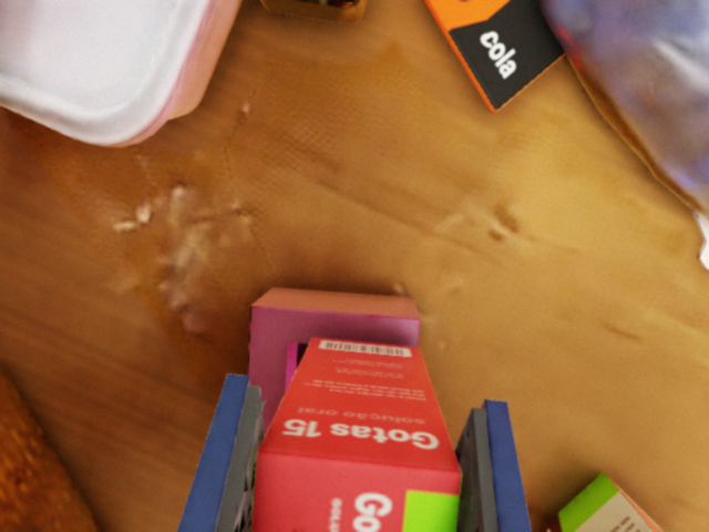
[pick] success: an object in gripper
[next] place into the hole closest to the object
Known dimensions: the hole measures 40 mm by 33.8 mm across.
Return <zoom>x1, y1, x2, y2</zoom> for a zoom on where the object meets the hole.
<zoom>210, 230, 510, 530</zoom>
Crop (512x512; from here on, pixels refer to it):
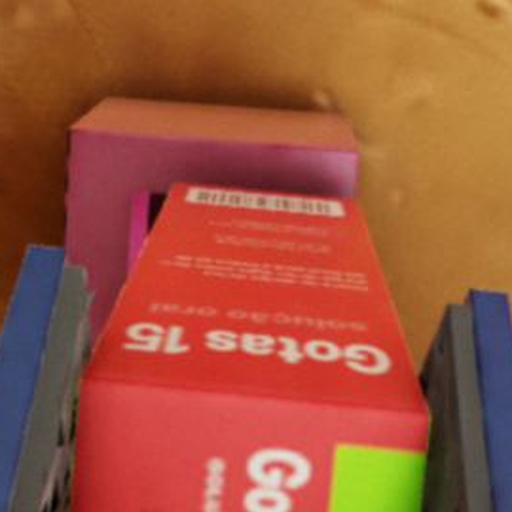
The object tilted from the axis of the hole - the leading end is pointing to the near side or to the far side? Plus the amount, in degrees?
far side, 1 degree
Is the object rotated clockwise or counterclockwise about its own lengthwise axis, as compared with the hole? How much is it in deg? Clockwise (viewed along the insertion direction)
clockwise, 1 degree
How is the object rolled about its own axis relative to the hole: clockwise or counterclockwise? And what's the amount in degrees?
clockwise, 1 degree
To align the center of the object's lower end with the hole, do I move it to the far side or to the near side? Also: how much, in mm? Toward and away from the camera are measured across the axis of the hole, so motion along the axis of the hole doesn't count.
far side, 4.5 mm
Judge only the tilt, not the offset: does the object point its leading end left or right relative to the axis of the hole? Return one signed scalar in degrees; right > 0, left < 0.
0
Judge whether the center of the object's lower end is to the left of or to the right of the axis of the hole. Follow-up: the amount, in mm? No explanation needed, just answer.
right, 7.1 mm
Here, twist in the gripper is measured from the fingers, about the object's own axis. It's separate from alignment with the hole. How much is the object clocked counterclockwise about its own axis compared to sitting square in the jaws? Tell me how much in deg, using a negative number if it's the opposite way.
1
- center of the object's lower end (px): (255, 297)
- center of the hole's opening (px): (216, 302)
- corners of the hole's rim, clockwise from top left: (132, 190), (314, 204), (298, 411), (120, 396)
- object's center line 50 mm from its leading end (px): (247, 420)
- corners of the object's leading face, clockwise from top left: (173, 181), (358, 199), (336, 412), (155, 393)
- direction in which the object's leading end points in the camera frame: [0.03, -0.09, 1.00]
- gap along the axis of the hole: 7.4 mm
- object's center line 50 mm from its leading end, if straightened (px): (244, 425)
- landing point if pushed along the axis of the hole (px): (256, 284)
